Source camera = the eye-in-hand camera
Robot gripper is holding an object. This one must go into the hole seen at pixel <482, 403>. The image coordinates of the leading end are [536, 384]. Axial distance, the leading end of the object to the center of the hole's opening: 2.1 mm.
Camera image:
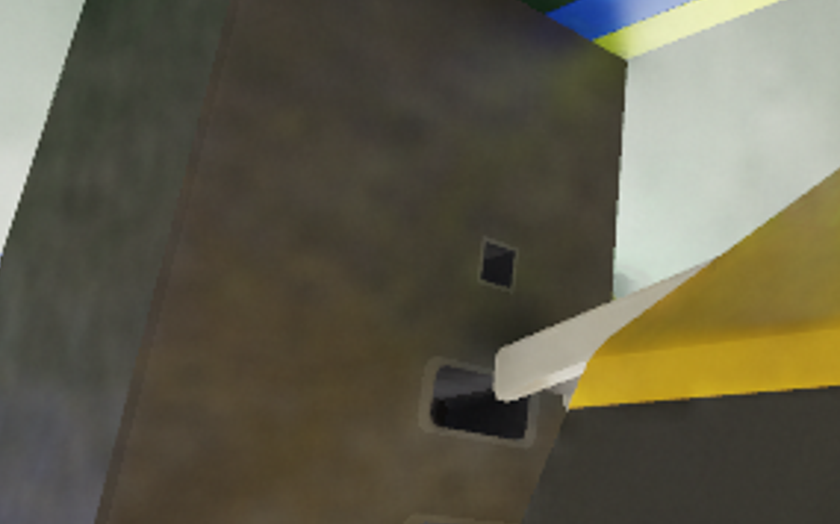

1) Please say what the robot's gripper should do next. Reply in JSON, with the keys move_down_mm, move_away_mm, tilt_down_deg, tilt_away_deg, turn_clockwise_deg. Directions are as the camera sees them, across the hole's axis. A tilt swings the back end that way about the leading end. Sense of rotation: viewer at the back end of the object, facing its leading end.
{"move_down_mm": 1.2, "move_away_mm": -7.8, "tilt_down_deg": 7, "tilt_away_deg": 3, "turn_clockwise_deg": -1}
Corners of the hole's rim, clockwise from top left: [437, 363], [530, 384], [525, 441], [428, 424]
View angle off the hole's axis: 42°
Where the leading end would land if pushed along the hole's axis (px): [525, 386]
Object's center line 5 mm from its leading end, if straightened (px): [563, 378]
